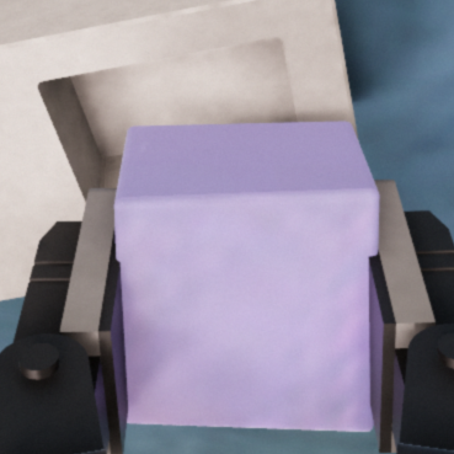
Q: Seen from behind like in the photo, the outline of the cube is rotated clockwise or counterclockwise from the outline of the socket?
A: clockwise
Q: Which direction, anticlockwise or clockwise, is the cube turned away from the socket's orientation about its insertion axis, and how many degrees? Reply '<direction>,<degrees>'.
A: clockwise,10
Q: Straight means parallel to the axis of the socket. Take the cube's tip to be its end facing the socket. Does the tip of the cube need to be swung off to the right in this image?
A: No.
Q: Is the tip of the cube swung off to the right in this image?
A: Yes.
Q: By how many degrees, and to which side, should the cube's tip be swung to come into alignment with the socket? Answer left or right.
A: 2 degrees, left
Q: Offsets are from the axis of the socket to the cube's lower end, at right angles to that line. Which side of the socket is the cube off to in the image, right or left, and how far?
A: Right, 9 mm
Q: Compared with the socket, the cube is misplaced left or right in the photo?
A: Right
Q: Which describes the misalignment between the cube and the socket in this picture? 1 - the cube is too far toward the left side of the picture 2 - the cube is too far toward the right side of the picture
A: 2
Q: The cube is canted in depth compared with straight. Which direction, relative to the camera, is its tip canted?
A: Away from the camera
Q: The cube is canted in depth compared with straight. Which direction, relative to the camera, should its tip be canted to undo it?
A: Toward the camera
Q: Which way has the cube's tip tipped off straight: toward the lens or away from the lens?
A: Away from the lens, by 27°.
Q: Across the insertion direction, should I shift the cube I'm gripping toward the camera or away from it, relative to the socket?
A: I should shift it toward the camera.
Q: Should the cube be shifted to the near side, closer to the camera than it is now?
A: Yes
